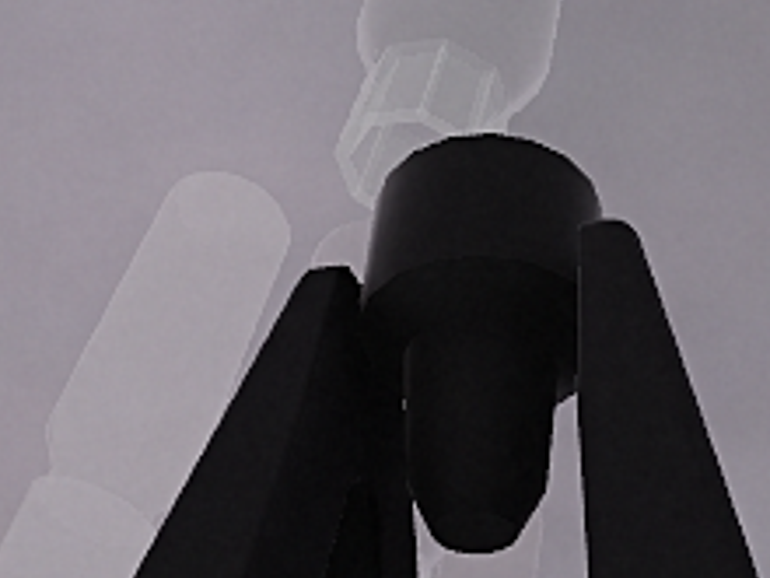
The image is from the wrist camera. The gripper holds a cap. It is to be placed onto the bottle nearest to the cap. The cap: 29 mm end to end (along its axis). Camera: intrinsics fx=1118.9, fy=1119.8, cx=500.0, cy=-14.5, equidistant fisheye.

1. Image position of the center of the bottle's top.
(411, 171)

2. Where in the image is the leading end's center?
(488, 219)

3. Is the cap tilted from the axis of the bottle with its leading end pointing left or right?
Left

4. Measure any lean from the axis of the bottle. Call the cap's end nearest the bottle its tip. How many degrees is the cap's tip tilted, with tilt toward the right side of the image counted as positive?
-6°

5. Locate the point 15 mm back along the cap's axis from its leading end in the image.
(479, 364)

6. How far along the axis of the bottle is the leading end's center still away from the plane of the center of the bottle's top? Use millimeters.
6.5 mm

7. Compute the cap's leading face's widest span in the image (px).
227

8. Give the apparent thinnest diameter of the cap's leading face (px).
162

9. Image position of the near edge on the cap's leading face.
(514, 134)

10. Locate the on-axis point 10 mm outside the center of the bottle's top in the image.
(386, 251)

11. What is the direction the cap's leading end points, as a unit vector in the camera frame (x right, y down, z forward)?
[0.04, -0.53, 0.85]

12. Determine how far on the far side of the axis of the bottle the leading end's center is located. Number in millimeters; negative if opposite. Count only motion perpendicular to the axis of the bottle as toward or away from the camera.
-3.0

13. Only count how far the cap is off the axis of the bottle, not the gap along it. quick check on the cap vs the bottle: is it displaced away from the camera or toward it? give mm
toward the camera, 3.0 mm

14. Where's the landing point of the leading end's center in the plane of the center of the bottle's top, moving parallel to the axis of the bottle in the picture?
(500, 168)
